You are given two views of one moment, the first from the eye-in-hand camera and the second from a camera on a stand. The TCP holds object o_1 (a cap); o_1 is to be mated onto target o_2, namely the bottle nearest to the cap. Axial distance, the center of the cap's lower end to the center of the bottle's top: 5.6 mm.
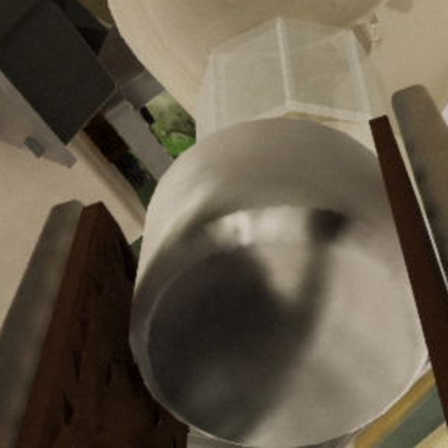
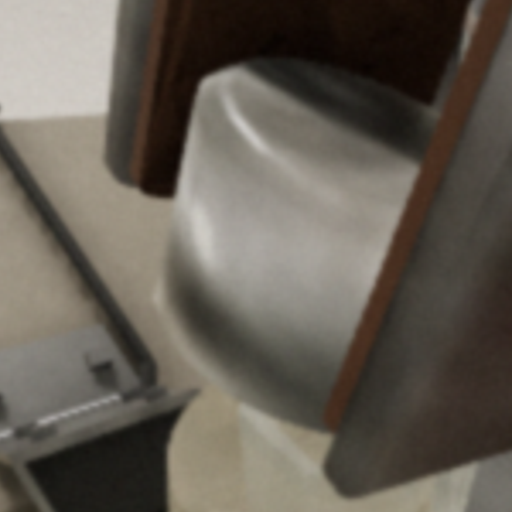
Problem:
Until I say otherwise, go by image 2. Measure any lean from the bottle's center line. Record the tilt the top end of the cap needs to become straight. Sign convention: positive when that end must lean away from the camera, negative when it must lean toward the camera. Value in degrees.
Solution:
-5°

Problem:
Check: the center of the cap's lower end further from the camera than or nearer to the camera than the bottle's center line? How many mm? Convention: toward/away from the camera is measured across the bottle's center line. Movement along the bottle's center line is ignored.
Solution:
Further, 3 mm

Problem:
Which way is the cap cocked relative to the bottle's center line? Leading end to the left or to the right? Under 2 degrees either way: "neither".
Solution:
Left

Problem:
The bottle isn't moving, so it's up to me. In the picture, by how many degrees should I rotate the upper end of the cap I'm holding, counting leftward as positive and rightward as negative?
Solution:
14°

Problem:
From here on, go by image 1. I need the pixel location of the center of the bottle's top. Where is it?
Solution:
(300,180)

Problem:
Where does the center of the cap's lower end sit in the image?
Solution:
(276,233)

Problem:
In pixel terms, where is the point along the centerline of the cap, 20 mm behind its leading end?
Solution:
(283,348)

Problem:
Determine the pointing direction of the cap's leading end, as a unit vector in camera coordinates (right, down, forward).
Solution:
[-0.07, -0.45, 0.89]

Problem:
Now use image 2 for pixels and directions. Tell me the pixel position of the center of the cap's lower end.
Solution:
(341,329)

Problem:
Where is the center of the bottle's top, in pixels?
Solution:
(374,388)

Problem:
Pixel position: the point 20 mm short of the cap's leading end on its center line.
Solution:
(412,151)

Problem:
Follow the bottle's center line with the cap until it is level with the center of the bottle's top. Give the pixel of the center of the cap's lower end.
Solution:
(340,369)

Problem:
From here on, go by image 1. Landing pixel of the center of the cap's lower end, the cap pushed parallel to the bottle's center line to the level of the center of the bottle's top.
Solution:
(273,198)
